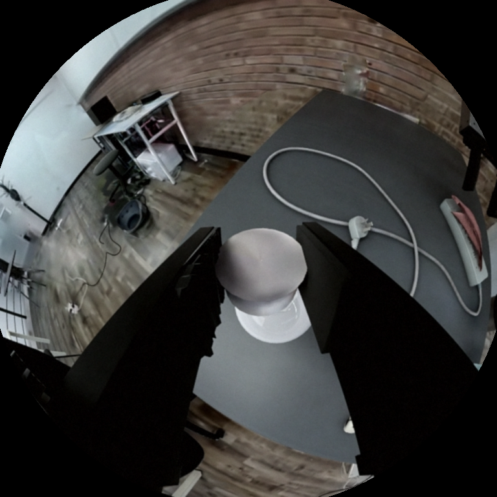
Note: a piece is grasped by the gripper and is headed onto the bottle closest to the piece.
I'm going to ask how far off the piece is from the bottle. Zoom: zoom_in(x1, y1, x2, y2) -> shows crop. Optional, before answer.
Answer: zoom_in(220, 240, 340, 360)
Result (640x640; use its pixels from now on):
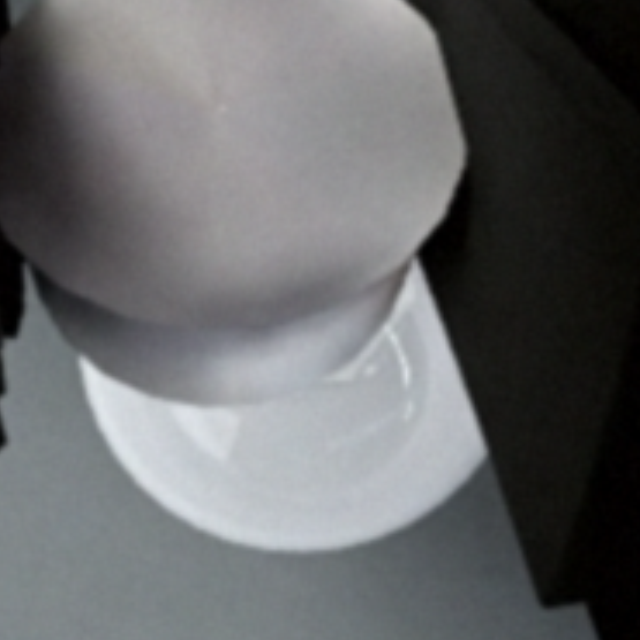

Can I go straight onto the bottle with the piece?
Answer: No. Tilt the piece's back end 6° to the left and 19° toward the bottom of the picture, pivoting on its bottom. Shift the piece 5.1 mm to the right. Then push it straight on.
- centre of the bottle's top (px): [291, 265]
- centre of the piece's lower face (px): [219, 229]
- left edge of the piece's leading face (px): [30, 226]
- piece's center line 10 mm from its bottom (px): [218, 157]
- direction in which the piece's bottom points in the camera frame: [0.06, 0.68, 0.73]
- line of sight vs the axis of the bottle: 11°
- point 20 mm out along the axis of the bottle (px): [282, 222]
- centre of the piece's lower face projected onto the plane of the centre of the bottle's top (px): [241, 274]
